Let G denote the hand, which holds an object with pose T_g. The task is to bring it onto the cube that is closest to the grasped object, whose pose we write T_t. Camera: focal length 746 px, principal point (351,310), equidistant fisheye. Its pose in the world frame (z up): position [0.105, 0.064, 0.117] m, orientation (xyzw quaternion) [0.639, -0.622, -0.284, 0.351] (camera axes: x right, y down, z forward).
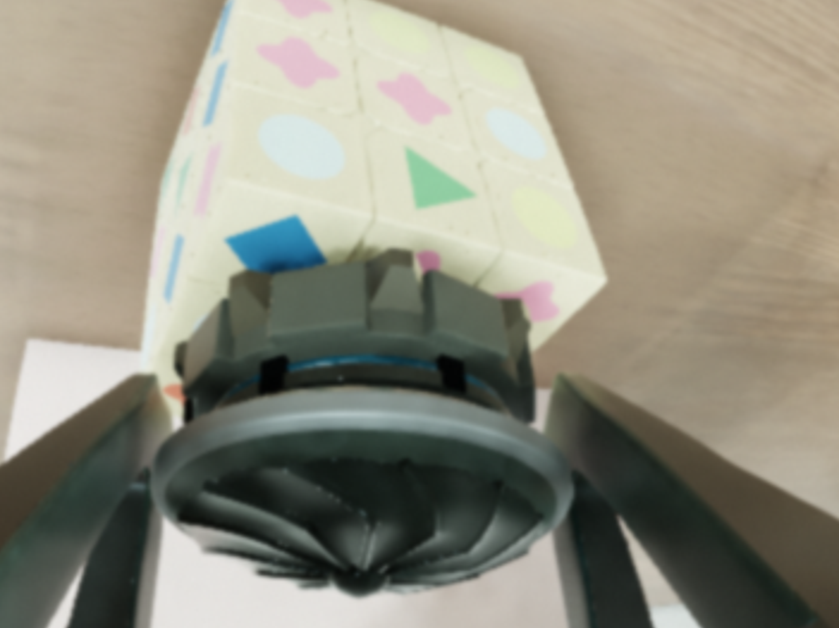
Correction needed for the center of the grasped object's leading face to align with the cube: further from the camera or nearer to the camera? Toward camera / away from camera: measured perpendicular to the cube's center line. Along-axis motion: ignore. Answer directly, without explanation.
Further
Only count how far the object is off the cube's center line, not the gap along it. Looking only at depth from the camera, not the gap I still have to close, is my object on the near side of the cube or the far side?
It's on the near side.
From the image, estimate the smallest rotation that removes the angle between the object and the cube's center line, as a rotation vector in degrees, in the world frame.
[4, 0, 0]
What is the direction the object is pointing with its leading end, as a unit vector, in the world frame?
[0.01, -0.06, -1.00]
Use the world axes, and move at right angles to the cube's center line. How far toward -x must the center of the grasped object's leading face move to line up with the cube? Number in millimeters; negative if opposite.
7
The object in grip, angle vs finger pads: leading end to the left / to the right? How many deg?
1° left
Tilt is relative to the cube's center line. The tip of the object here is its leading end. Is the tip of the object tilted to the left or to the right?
The tip is tilted to the right.
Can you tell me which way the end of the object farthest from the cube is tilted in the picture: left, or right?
Left
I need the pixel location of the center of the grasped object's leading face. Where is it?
(358,363)
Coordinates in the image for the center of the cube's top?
(352,354)
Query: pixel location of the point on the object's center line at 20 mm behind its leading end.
(360,497)
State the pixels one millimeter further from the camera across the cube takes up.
3.6
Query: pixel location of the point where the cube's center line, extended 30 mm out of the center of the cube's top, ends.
(370,545)
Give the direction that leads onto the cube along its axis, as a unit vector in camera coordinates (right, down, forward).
[-0.07, -0.80, 0.59]
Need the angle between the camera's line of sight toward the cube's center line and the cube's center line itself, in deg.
57
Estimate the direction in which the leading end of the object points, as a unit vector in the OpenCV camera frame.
[-0.01, -0.81, 0.59]
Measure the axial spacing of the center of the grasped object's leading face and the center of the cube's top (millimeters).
6
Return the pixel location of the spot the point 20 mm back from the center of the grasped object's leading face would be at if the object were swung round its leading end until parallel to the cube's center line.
(371,497)
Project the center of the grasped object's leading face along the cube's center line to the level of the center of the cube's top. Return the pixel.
(355,329)
